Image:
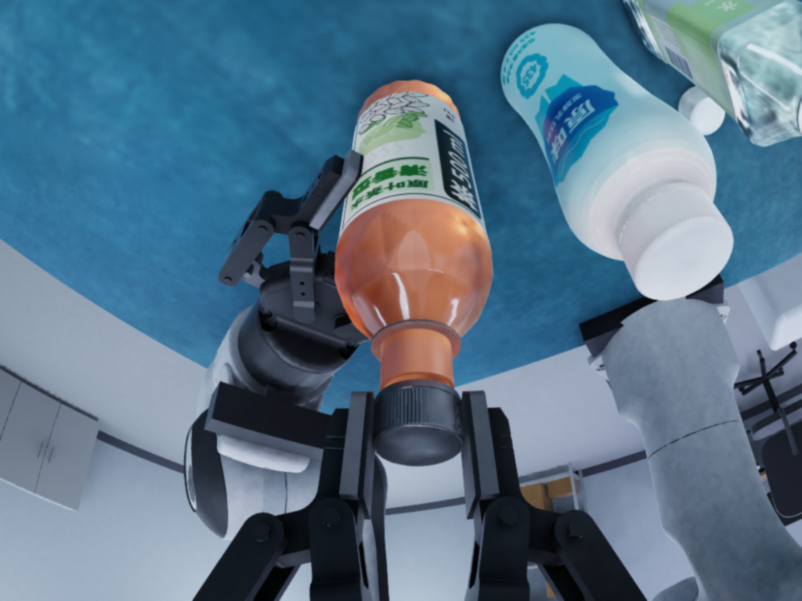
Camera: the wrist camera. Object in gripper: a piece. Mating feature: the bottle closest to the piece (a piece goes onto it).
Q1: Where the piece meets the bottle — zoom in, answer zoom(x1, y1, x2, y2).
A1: zoom(340, 330, 500, 490)
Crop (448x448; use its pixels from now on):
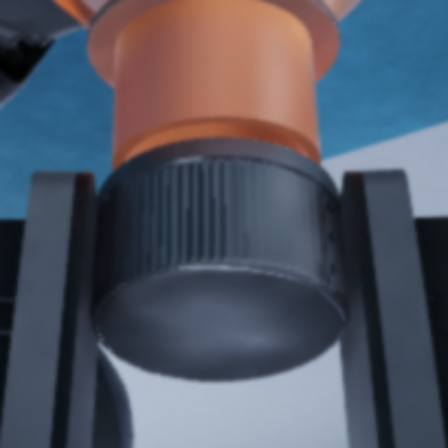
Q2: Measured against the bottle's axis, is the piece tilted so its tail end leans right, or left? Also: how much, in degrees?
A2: 1° left
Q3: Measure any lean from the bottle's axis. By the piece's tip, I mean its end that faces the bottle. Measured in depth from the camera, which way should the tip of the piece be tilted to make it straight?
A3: Toward the camera
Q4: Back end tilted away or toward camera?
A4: toward
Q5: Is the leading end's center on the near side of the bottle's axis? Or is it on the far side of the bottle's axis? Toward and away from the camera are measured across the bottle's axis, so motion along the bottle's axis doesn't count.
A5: far side
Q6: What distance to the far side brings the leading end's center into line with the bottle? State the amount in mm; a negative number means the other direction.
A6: -5.4
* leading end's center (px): (218, 209)
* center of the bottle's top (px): (216, 167)
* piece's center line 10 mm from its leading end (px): (219, 278)
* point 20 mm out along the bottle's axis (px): (220, 324)
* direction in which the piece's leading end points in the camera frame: [0.01, -0.66, 0.75]
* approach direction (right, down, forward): [0.00, -0.78, 0.63]
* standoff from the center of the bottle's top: 3.1 mm
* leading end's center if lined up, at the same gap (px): (217, 190)
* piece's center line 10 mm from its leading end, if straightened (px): (220, 284)
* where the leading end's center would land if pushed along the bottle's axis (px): (217, 186)
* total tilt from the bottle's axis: 9°
